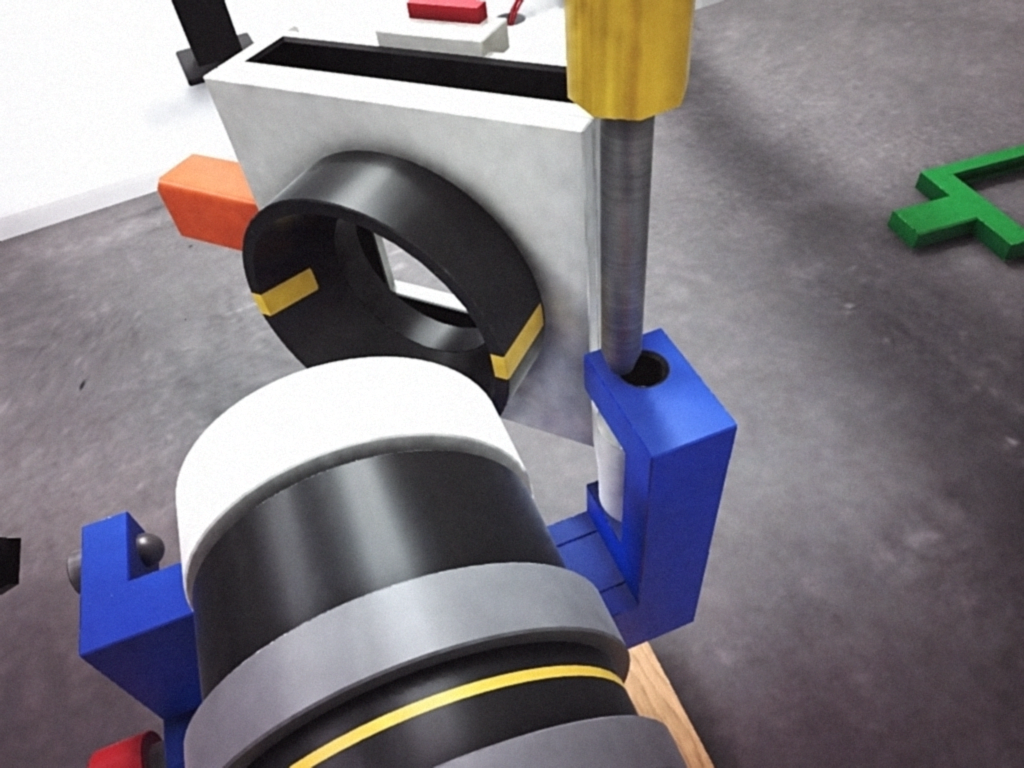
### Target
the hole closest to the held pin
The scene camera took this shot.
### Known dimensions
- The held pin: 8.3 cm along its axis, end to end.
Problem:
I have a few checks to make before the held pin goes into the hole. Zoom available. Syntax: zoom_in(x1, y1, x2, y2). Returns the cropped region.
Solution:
zoom_in(500, 230, 730, 460)
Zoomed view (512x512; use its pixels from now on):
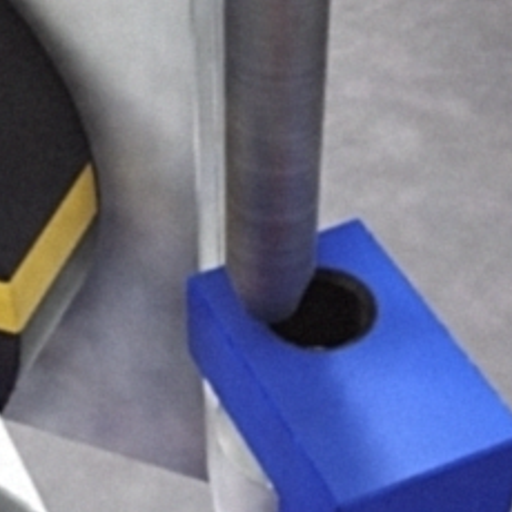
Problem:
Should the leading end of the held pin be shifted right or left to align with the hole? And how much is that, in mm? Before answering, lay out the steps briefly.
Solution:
Bottom at [268, 306], hole at [318, 308]
Gap along the axis ≈ 1.0 mm
Pushed straight in, it lands at [268, 314]
Its miss has a component of 49.6 px left
Scale that way ≈ 12.67 px/mm
Offset = 49.6 / 12.67 = 3.9 mm
=> Right, 3.9 mm
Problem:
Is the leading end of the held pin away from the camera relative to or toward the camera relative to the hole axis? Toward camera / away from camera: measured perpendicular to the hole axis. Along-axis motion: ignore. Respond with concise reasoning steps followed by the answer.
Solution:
Bottom at [268, 306], hole at [318, 308]
Gap along the axis ≈ 1.0 mm
Pushed straight in, it lands at [268, 314]
Its miss has a component of 8.3 px toward the camera
Scale that way ≈ 9.26 px/mm
Offset = 8.3 / 9.26 = 0.9 mm
=> Toward
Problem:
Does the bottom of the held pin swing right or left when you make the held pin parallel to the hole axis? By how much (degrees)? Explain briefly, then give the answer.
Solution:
Bottom at [268, 306]
20 mm back along its center line: [273, 113]
If it were straight, that would be at [275, 114]
The difference has a component of 2.0 px left
At about 14.37 px/mm, that's 2.0 / 14.37 = 0.1 mm
Its back end leans asin(0.1 / 20) = 0° that way
=> 0°
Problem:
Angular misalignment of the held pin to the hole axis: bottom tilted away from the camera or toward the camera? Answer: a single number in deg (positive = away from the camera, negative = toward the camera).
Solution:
0
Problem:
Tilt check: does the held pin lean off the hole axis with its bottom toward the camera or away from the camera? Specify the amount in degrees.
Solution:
0°
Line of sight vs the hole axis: 42°
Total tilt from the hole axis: 0°
